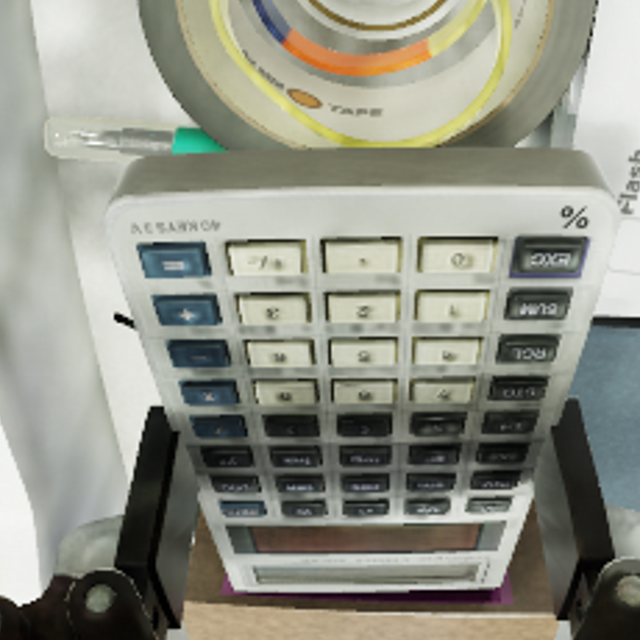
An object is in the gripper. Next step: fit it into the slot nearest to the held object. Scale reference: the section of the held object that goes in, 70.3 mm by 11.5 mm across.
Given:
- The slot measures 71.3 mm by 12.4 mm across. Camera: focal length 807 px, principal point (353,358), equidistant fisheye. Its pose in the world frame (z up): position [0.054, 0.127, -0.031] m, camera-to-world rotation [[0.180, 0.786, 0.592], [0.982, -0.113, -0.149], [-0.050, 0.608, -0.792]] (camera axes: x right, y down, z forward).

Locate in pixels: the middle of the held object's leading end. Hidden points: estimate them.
(366,572)
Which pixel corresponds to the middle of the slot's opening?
(367,581)
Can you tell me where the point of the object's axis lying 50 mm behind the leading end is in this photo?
(365,481)
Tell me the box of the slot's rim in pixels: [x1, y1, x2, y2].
[233, 557, 500, 602]
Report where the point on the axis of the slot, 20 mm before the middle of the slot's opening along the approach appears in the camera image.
(367,534)
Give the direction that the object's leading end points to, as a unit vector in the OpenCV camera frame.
[0.02, 0.61, 0.79]
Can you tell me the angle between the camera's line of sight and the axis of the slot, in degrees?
37°
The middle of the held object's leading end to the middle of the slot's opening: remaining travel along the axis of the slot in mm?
3.7 mm
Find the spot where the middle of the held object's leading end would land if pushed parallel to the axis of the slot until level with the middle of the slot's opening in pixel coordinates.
(366,580)
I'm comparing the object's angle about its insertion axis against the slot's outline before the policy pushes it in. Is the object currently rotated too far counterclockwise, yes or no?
Yes.
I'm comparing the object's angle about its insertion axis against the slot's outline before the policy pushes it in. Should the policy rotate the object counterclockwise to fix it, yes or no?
No.
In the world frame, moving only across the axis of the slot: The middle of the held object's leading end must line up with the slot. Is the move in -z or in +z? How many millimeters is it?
+z, 0.2 mm
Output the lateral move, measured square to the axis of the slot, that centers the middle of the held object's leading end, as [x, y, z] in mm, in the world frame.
[0.0, 0.2, 0.2]
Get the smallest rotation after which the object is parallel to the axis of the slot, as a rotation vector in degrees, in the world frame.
[-3, -14, 0]
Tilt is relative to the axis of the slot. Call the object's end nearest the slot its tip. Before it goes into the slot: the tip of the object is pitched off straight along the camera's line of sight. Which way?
Away from the lens
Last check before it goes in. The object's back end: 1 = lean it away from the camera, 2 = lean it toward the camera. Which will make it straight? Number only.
1
